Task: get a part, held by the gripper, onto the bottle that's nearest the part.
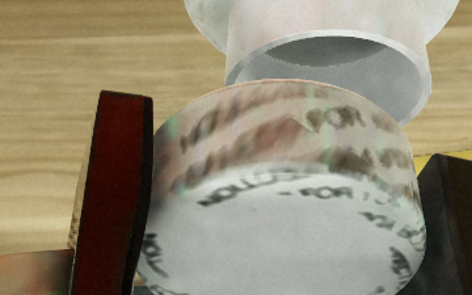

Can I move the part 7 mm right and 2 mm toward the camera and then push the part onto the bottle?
No. Tilt the part's tail end 9 degrees away from the camera, pivoting on its leading end. Then make that move, and slide it straight on.

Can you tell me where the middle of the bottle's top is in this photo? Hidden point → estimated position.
(327, 94)

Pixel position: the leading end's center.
(279, 164)

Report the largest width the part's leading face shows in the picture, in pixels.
266 px

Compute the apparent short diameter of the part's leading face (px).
166 px

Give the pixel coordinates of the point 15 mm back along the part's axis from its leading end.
(282, 250)

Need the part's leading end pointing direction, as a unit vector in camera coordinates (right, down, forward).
[-0.06, -0.76, 0.65]

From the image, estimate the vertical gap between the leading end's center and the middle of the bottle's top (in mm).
11 mm

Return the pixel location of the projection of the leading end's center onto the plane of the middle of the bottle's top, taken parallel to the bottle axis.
(278, 104)
